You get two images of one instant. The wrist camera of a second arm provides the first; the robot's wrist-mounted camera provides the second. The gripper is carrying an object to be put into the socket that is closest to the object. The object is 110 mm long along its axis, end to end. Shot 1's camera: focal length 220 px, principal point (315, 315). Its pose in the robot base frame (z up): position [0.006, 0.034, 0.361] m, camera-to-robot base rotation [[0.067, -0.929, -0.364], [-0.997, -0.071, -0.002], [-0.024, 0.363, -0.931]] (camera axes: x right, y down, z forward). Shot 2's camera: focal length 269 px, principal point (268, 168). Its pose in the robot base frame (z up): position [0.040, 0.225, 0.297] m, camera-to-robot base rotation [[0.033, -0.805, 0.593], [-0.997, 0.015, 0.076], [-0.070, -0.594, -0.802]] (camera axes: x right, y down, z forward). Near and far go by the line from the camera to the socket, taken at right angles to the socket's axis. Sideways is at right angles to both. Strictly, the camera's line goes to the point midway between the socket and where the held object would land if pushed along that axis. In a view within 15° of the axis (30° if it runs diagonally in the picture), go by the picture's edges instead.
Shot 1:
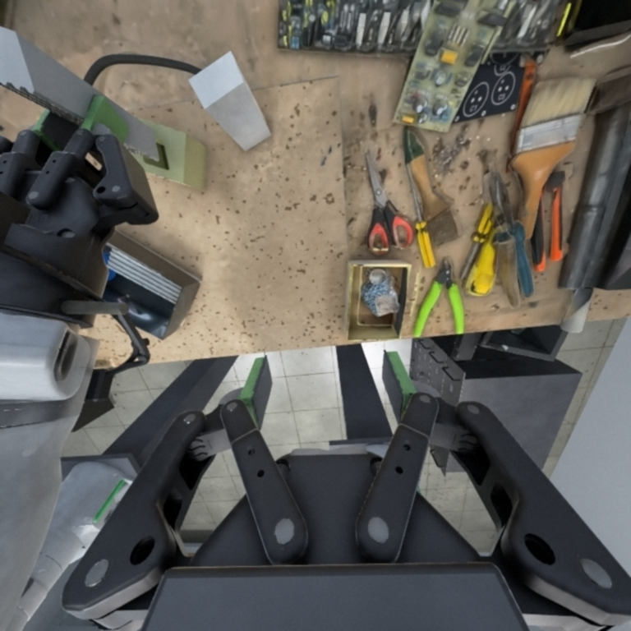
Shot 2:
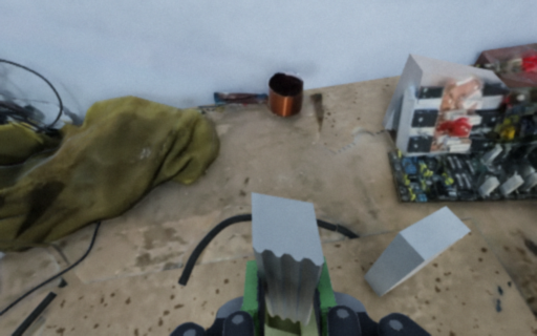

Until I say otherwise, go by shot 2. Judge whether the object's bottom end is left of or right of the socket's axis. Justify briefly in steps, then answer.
Leading end at (286, 299), socket at (281, 309)
Gap along the axis ≈ 19.5 mm
Pushed straight in, it lands at (286, 304)
Its miss has a component of 4.7 px right
Scale that way ≈ 1.27 px/mm
Offset = 4.7 / 1.27 = 3.7 mm
Final answer: right
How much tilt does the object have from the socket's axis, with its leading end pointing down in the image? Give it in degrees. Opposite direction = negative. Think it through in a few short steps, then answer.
Leading end at (286, 299)
50 mm back along its center line: (285, 275)
If it were straight, that would be at (284, 281)
The difference has a component of 6.5 px up in the image
At about 1.79 px/mm, that's 6.5 / 1.79 = 3.6 mm
Its tail end leans asin(3.6 / 50) = 4° that way, so its leading end points down in the image
Final answer: 4
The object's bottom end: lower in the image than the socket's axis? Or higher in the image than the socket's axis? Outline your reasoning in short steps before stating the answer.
Leading end at (286, 299), socket at (281, 309)
Gap along the axis ≈ 19.5 mm
Pushed straight in, it lands at (286, 304)
Its miss has a component of 4.6 px up in the image
Scale that way ≈ 1.42 px/mm
Offset = 4.6 / 1.42 = 3.2 mm
Final answer: higher
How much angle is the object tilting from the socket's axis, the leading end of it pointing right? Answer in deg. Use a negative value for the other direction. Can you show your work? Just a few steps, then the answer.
Leading end at (286, 299)
50 mm back along its center line: (285, 275)
If it were straight, that would be at (284, 281)
The difference has a component of 1.0 px right
At about 1.71 px/mm, that's 1.0 / 1.71 = 0.6 mm
Its tail end leans asin(0.6 / 50) = 1° that way, so its leading end points left
Final answer: -1
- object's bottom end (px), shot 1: (142, 142)
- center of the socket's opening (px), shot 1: (153, 151)
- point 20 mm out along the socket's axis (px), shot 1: (139, 145)
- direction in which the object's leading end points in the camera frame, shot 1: [0.01, -0.30, 0.96]
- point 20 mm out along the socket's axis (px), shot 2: (281, 304)
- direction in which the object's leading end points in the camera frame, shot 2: [0.06, 0.65, 0.76]
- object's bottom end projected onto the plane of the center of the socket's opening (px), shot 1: (155, 148)
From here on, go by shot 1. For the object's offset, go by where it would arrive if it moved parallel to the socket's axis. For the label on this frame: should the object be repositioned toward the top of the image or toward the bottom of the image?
Bottom
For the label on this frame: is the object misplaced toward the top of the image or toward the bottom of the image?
Top
